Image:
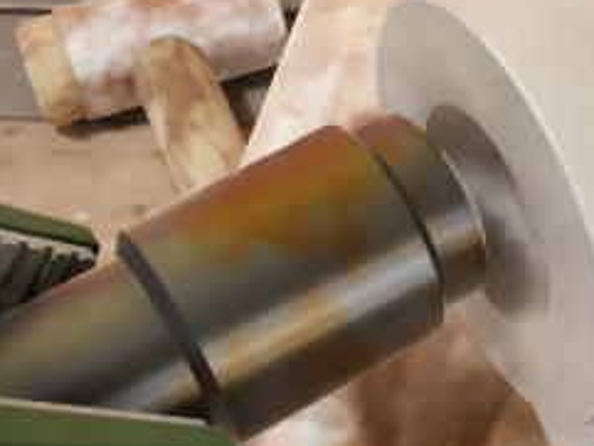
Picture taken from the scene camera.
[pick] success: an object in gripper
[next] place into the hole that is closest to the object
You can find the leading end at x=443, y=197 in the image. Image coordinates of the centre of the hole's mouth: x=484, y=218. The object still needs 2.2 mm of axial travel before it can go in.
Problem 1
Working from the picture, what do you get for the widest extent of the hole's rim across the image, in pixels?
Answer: 244 px
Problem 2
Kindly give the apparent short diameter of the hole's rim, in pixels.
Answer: 84 px
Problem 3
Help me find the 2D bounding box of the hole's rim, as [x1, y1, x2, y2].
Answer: [425, 104, 550, 329]
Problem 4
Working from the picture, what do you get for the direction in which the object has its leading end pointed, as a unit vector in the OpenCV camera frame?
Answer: [0.84, -0.48, 0.26]
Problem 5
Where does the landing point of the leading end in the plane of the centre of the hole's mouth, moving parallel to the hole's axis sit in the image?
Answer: x=456, y=191
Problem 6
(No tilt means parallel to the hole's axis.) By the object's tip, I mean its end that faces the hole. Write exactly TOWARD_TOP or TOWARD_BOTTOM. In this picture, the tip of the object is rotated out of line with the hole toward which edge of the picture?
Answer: TOWARD_TOP
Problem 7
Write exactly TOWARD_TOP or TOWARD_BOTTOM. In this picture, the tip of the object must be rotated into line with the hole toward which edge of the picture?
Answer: TOWARD_BOTTOM
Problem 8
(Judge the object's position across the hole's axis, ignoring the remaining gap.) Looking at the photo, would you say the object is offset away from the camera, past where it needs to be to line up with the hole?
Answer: Yes
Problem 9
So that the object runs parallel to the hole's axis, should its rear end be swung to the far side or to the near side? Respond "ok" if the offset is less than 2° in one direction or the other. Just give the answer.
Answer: ok
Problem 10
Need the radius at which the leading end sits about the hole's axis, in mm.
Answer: 8 mm
